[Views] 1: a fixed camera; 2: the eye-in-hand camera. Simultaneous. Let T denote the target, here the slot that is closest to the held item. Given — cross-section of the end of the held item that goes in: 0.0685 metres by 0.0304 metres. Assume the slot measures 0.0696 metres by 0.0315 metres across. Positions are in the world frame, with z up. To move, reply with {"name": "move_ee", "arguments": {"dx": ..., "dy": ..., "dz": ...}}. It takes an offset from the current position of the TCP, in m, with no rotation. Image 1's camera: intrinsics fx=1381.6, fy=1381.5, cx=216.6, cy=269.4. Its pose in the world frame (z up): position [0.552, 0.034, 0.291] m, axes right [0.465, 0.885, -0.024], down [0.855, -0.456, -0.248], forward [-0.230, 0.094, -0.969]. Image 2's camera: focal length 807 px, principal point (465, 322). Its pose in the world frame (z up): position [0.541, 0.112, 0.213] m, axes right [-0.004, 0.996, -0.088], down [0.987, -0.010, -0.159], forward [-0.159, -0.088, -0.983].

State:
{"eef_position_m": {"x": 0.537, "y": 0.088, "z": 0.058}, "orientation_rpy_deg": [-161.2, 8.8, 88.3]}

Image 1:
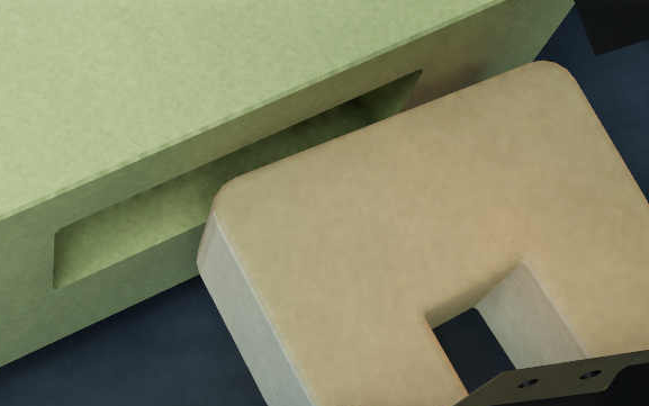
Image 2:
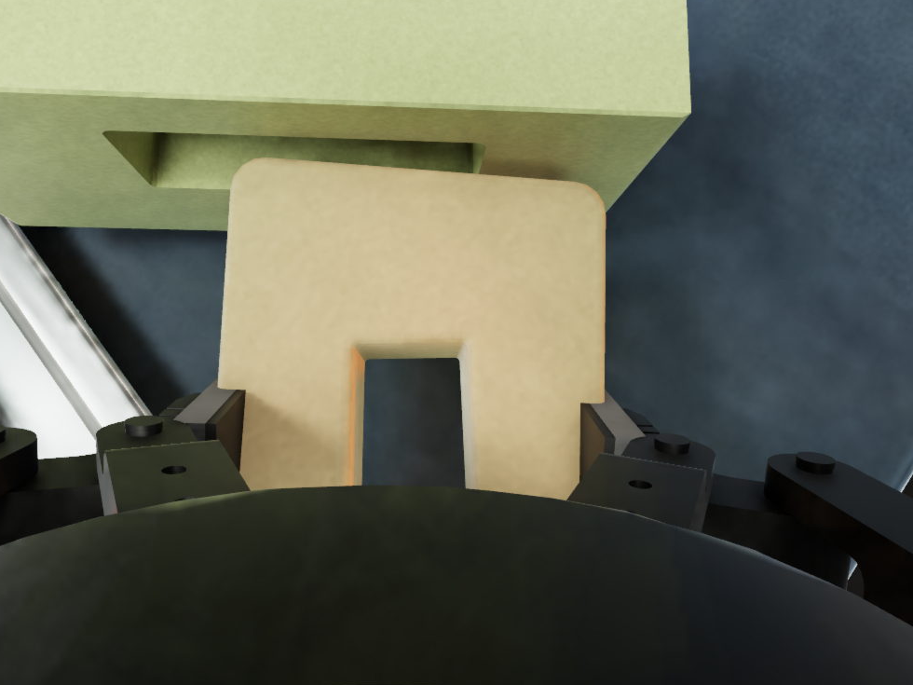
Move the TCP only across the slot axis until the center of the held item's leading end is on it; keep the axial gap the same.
{"name": "move_ee", "arguments": {"dx": 0.000, "dy": -0.023, "dz": 0.001}}
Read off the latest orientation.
[-161.2, 8.8, 88.3]
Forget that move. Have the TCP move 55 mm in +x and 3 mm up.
{"name": "move_ee", "arguments": {"dx": 0.055, "dy": 0.000, "dz": 0.003}}
